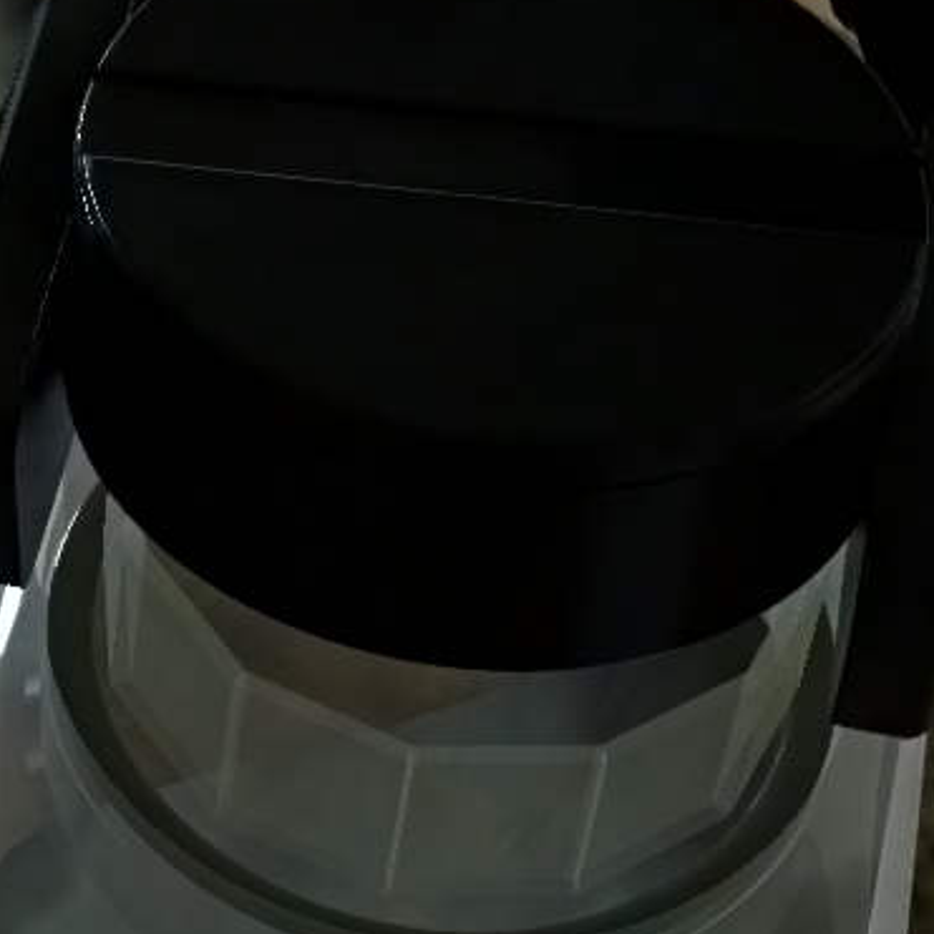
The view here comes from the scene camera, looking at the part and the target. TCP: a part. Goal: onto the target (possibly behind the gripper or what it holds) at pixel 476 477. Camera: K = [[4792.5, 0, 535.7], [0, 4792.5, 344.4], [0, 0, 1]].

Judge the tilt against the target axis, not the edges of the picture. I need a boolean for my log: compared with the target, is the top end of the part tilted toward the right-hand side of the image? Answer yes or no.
no

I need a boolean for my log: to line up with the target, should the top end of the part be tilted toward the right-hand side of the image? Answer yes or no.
yes

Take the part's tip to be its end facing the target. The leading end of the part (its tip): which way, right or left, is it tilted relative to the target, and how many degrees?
Right, 2°

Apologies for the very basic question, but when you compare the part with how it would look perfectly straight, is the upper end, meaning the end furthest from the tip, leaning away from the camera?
Yes

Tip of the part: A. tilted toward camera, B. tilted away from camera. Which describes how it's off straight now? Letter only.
A

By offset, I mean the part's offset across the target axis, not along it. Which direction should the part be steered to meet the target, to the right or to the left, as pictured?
It should be steered to the right.

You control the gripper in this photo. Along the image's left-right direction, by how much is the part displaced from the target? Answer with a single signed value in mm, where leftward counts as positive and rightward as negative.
+1.1 mm

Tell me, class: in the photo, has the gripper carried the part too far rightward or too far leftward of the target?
It has carried it too far leftward.

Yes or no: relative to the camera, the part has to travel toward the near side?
Yes

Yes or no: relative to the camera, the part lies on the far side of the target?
Yes
